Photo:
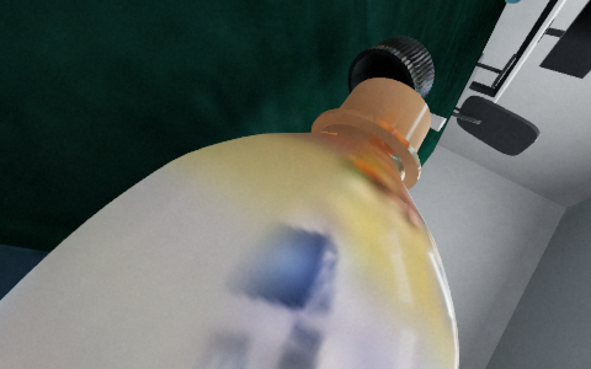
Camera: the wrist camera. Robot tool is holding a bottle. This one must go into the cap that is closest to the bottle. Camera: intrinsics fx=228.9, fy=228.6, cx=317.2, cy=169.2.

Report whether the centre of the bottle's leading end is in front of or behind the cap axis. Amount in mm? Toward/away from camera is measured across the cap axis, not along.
14.3 mm in front
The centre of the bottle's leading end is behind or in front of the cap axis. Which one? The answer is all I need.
in front
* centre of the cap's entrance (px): (378, 89)
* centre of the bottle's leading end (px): (387, 114)
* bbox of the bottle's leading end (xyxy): [350, 77, 431, 143]
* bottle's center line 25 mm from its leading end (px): (346, 179)
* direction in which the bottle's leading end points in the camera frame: [0.54, -0.76, 0.37]
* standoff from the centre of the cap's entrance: 19.7 mm
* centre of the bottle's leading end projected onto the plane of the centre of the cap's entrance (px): (419, 85)
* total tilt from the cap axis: 13°
